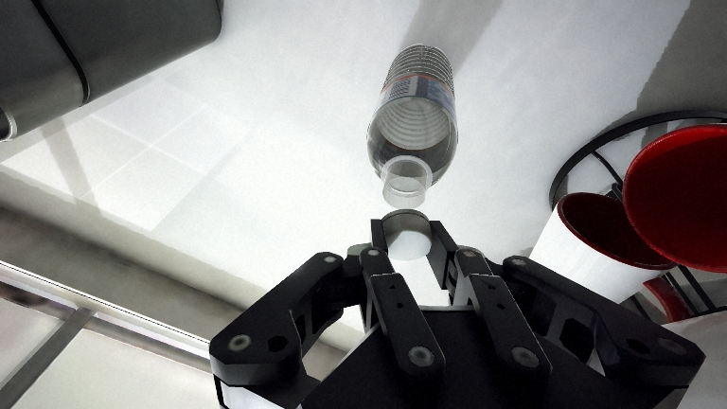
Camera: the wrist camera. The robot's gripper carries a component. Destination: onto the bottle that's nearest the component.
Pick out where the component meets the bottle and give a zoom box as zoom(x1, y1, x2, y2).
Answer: zoom(350, 130, 500, 280)
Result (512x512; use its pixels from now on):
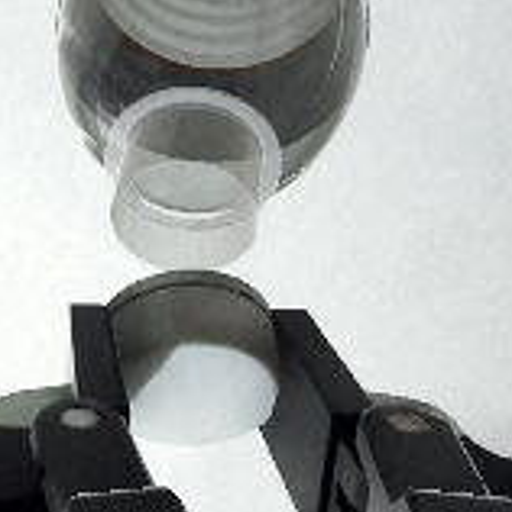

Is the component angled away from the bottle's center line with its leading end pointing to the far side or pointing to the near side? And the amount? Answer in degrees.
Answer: 0 degrees

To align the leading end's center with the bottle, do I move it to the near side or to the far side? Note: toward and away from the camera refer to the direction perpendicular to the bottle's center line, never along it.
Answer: near side

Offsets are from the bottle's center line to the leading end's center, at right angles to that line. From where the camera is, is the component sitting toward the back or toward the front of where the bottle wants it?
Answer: back

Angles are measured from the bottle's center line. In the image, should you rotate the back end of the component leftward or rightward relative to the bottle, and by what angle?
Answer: Leftward, 10°

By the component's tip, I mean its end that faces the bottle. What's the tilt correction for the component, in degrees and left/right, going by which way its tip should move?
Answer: 10° right
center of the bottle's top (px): (191, 166)
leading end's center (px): (184, 331)
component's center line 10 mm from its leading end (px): (189, 376)
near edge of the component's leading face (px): (193, 268)
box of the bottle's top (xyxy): [103, 92, 281, 231]
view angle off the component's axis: 48 degrees
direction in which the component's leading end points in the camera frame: [0.02, -0.68, 0.73]
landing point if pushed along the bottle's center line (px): (196, 229)
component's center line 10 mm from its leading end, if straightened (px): (178, 375)
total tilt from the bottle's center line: 10 degrees
